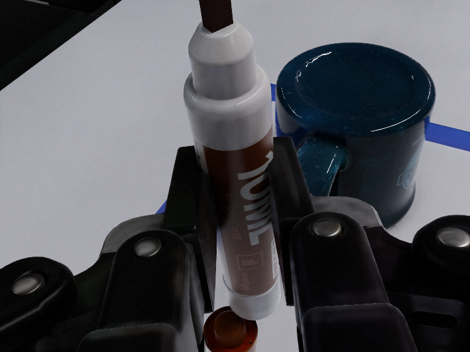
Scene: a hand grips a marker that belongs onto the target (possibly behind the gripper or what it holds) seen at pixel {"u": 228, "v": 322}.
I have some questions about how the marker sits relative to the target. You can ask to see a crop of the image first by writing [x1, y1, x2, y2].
[190, 202, 340, 352]
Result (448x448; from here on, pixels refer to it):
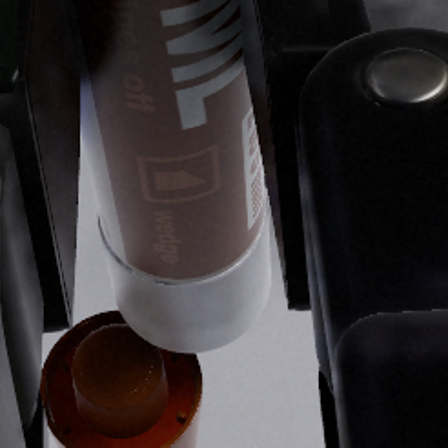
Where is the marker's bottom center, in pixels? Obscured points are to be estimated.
[191, 278]
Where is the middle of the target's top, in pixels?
[116, 361]
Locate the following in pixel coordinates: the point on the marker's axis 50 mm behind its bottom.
[157, 16]
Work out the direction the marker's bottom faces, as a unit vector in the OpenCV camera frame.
[0.09, 0.64, 0.76]
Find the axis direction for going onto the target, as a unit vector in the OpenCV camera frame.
[0.08, 0.69, 0.72]
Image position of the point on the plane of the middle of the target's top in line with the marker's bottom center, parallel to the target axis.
[193, 296]
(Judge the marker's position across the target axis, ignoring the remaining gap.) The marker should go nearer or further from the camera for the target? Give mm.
Nearer, 6.6 mm.
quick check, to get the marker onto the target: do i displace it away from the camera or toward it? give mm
toward the camera, 6.6 mm
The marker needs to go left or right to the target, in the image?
Left
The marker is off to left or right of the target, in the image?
Right
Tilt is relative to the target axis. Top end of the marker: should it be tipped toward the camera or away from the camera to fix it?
away
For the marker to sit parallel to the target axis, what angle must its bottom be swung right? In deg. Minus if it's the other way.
-1
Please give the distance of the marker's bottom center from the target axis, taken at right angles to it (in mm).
11.7 mm
